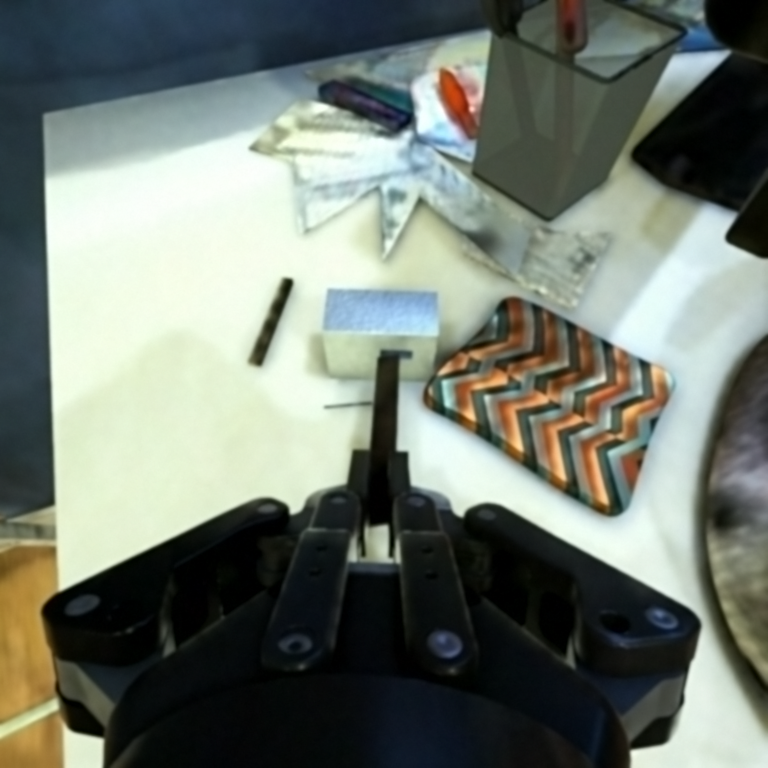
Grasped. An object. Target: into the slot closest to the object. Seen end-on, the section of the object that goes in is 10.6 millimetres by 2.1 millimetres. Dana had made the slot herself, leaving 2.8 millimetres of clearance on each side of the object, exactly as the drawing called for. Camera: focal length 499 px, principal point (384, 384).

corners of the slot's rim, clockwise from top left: (379, 349), (413, 350), (412, 359), (379, 358)
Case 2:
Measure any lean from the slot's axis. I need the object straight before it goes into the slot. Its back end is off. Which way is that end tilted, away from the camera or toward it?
Toward the camera.
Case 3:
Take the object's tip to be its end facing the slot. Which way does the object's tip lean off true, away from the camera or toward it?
Away
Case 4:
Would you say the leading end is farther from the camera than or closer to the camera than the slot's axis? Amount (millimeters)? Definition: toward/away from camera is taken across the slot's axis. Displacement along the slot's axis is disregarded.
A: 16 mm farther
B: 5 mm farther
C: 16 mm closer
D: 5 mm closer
D
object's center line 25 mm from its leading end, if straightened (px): (386, 403)
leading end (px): (388, 356)
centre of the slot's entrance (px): (396, 354)
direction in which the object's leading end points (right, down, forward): [0.04, -0.75, 0.66]
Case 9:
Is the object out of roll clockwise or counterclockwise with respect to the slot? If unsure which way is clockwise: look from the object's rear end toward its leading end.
counterclockwise
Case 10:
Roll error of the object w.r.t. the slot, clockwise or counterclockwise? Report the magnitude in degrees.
11 degrees counterclockwise
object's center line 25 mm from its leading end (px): (386, 397)
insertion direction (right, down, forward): [0.04, -0.86, 0.51]
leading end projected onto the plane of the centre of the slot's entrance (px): (388, 348)
